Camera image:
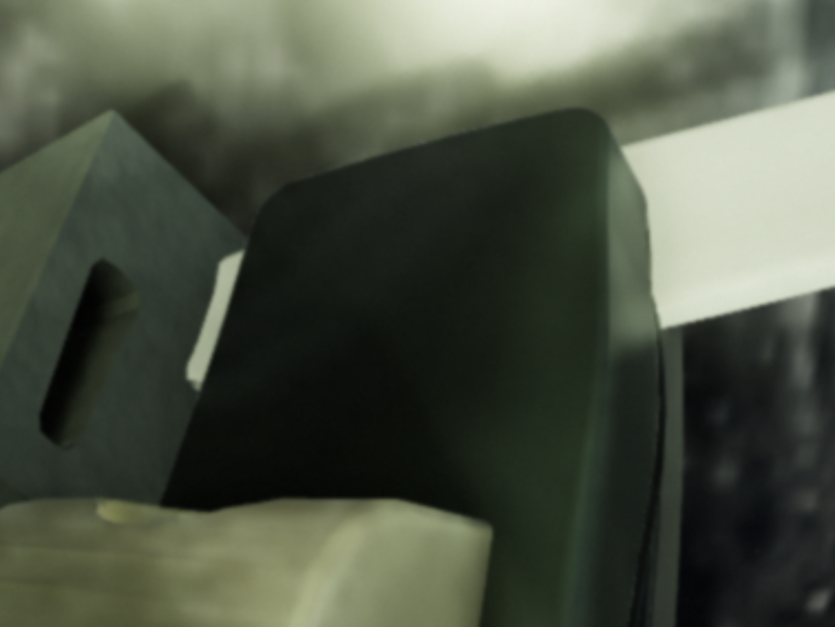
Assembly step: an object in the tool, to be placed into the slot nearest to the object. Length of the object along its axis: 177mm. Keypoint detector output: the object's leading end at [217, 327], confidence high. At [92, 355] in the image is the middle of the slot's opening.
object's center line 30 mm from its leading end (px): [680, 233]
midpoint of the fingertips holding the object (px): [475, 233]
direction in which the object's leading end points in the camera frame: [-0.85, 0.25, 0.46]
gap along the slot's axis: 5.4 mm
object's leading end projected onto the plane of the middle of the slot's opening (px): [160, 347]
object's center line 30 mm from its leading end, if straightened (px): [653, 168]
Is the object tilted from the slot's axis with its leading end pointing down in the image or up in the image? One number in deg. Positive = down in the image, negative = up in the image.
-7
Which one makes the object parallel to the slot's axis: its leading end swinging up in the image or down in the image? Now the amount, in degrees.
down, 7°
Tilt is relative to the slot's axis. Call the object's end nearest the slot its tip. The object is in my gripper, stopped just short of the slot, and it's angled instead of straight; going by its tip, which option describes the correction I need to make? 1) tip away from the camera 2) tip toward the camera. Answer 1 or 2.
1
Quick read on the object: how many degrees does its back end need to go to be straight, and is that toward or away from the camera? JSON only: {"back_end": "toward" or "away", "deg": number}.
{"back_end": "toward", "deg": 3}
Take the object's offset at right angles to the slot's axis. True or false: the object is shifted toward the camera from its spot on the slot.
False
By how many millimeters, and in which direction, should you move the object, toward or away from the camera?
6.2 mm toward the camera
